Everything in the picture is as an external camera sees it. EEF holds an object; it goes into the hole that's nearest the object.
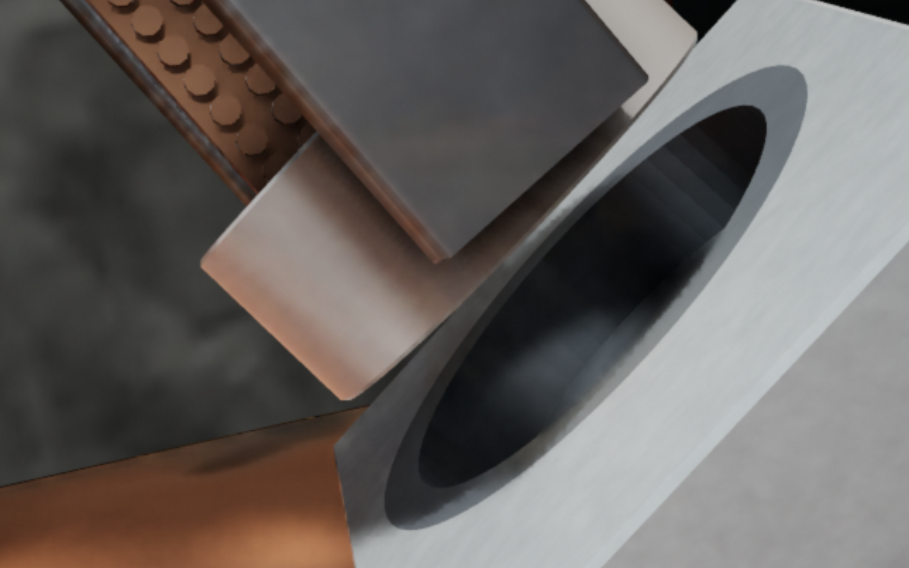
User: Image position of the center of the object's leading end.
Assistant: (518, 220)
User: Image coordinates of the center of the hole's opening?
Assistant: (585, 294)
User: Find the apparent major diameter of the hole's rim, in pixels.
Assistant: 500 px
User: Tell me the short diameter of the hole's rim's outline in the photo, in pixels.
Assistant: 126 px
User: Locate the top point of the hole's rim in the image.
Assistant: (754, 106)
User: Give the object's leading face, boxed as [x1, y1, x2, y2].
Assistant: [343, 34, 699, 402]
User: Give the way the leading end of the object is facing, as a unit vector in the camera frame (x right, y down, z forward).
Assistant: [0.72, 0.69, 0.01]
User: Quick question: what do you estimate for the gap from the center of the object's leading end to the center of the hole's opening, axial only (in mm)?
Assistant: 11.0 mm
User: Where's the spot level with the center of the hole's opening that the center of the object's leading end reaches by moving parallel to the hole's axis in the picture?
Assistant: (607, 297)
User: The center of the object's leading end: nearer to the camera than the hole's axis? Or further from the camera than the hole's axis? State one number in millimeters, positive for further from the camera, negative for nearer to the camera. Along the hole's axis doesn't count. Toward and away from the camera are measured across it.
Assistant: -6.8
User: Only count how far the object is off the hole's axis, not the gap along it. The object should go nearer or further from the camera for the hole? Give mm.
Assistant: Further, 6.8 mm.
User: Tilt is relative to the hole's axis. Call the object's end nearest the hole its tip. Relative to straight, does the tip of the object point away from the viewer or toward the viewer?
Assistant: toward
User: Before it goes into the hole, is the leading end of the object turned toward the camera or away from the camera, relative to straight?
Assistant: toward
